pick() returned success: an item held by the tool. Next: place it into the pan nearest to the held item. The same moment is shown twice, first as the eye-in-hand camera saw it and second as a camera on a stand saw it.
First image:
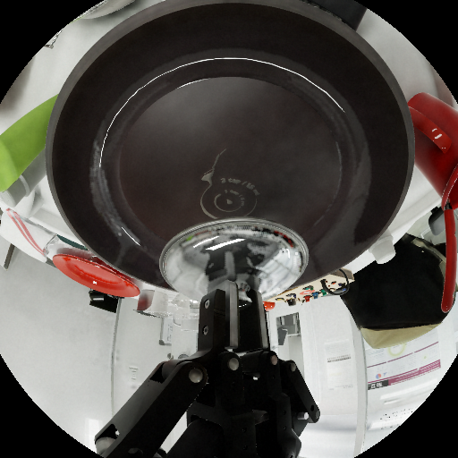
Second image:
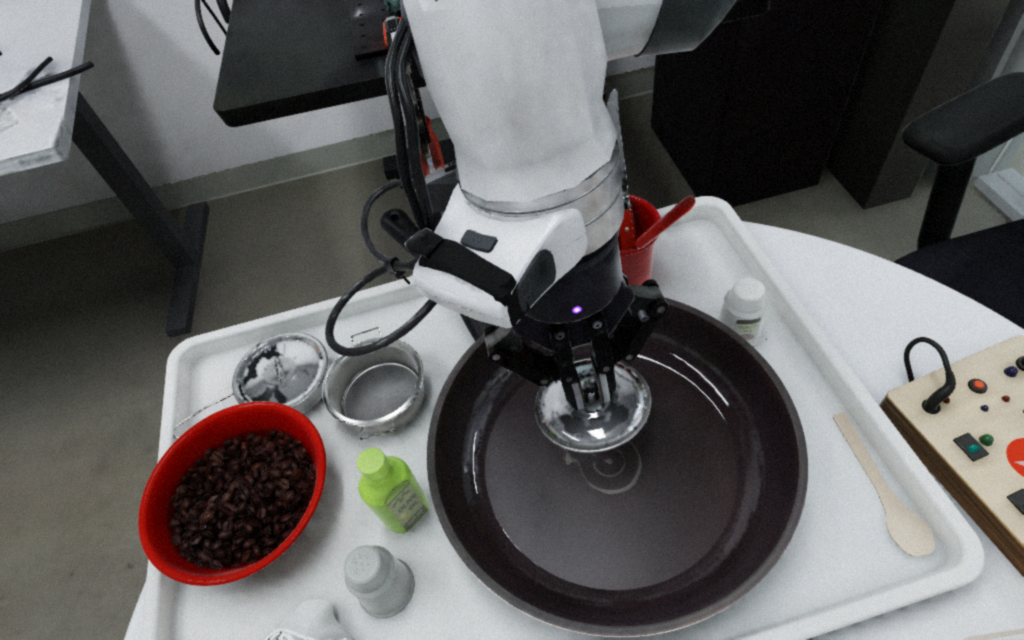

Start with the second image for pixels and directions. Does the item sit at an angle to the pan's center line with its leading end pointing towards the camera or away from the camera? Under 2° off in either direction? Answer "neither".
towards

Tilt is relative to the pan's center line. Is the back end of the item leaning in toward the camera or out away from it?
away

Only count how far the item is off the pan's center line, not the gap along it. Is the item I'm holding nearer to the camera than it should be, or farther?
It's farther than it should be.

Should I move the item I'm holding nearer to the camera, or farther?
I should move it nearer.

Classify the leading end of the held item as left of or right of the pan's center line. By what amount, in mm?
12.6 mm left

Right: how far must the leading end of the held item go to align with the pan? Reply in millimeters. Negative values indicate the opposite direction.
+12.6

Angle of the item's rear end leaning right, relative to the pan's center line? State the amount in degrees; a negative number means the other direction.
-7

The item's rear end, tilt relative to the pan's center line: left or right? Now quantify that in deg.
7° left
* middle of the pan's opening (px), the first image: (232, 244)
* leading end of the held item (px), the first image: (235, 272)
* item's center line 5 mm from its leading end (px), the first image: (235, 279)
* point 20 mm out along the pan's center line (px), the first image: (233, 267)
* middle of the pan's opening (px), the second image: (607, 431)
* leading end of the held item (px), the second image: (592, 403)
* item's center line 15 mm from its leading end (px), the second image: (589, 392)
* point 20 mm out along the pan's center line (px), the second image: (607, 420)
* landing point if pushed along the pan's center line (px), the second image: (592, 421)
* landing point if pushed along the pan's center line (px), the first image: (233, 233)

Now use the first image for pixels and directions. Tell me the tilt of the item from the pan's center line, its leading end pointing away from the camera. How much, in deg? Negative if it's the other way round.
+9

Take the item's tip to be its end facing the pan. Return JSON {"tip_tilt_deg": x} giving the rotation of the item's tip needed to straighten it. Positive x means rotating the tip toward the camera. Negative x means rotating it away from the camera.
{"tip_tilt_deg": 9}
